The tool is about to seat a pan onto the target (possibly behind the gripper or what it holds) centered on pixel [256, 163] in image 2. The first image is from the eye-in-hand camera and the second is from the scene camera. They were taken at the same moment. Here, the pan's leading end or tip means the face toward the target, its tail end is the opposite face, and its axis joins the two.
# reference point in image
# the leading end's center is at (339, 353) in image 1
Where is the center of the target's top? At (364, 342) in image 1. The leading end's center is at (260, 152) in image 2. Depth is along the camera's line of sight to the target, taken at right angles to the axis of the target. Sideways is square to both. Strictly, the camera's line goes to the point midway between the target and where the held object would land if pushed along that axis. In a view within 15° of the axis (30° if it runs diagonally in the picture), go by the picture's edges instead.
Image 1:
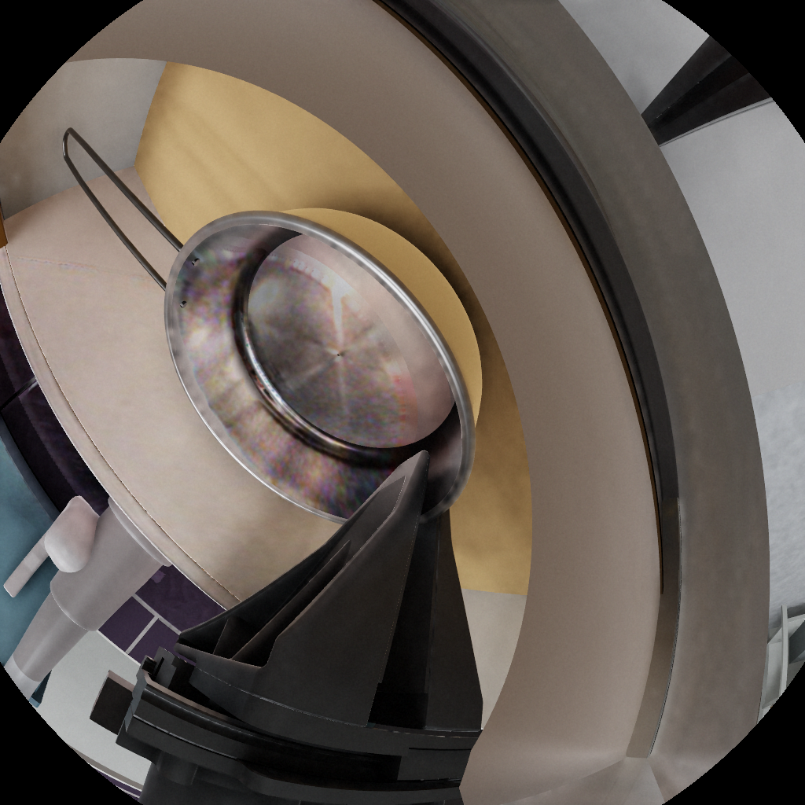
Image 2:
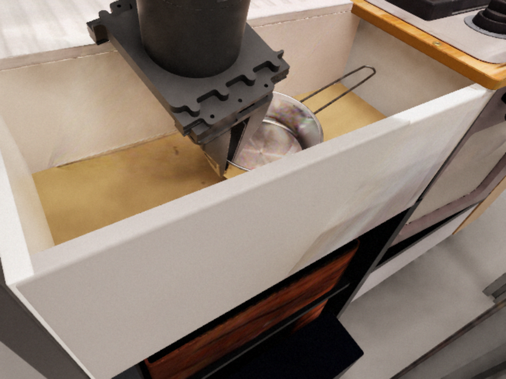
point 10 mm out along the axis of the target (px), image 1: (347, 356)
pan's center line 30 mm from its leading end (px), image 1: (283, 409)
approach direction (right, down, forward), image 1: [0.47, -0.57, 0.67]
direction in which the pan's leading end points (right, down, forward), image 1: [0.37, -0.58, 0.73]
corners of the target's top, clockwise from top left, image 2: (30, 173), (339, 82), (439, 154), (83, 333)
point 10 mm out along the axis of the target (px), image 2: (257, 155)
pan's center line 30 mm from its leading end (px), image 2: (264, 128)
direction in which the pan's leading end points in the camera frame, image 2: [-0.11, 0.58, 0.80]
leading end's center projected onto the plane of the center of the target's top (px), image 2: (258, 162)
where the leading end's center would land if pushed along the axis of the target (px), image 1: (360, 337)

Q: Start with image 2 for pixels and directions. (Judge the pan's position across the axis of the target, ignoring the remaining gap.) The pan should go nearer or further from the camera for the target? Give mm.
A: Nearer, 2 mm.

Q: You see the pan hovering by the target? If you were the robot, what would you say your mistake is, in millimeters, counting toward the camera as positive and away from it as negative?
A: -2 mm

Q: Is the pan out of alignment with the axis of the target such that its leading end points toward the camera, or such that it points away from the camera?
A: away

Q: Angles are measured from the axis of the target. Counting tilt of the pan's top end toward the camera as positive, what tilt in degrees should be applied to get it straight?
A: -6°

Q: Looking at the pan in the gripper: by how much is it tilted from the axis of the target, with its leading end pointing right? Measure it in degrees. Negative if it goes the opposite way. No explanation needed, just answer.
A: -2
